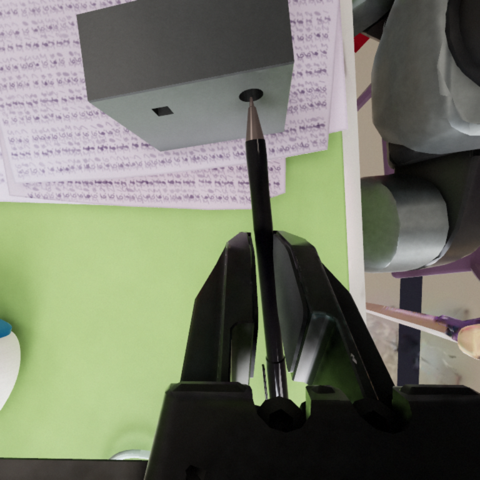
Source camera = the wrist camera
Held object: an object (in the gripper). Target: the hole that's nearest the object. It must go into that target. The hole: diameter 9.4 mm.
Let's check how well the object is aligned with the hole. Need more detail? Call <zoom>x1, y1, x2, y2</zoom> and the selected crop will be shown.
<zoom>170, 40, 300, 170</zoom>
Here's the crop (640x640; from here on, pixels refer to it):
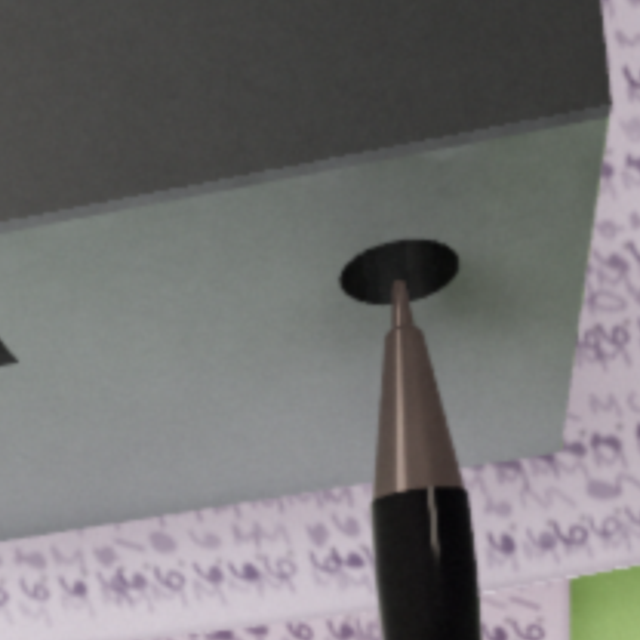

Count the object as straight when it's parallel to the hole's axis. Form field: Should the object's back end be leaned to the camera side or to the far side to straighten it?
The back end should be leaned 8° to the camera side.

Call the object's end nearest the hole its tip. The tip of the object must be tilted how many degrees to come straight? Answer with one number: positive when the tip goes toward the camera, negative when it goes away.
-8°

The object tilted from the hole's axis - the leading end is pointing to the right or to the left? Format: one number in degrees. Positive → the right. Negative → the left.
1

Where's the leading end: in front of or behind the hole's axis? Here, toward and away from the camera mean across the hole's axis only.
in front
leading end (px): (398, 279)
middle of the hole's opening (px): (399, 273)
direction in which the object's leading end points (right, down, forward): [-0.11, -0.98, -0.17]
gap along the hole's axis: 1.6 mm
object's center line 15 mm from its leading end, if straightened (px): (420, 477)
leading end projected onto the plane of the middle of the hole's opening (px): (396, 258)
